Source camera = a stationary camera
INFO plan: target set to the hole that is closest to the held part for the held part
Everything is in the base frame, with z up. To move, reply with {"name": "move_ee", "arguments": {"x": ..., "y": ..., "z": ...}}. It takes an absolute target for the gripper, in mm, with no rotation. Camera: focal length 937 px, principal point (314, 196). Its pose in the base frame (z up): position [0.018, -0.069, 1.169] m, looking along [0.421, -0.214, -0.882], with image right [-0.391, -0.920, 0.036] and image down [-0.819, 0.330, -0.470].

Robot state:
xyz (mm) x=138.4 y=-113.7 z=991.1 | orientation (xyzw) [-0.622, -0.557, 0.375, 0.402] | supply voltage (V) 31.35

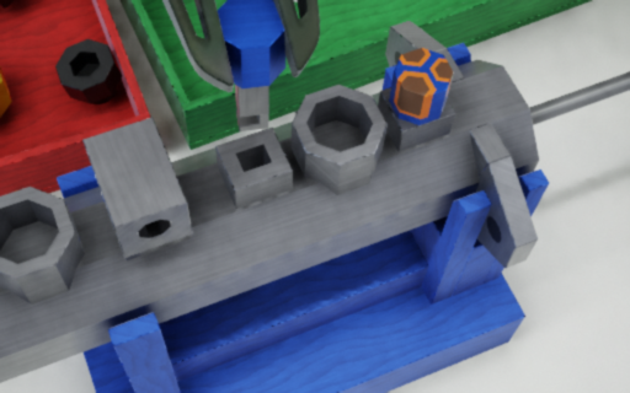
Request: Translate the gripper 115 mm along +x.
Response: {"name": "move_ee", "arguments": {"x": 253.4, "y": -113.7, "z": 991.1}}
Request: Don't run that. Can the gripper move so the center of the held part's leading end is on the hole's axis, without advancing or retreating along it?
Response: {"name": "move_ee", "arguments": {"x": 139.1, "y": -113.9, "z": 991.1}}
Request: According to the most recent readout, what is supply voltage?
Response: 31.35 V
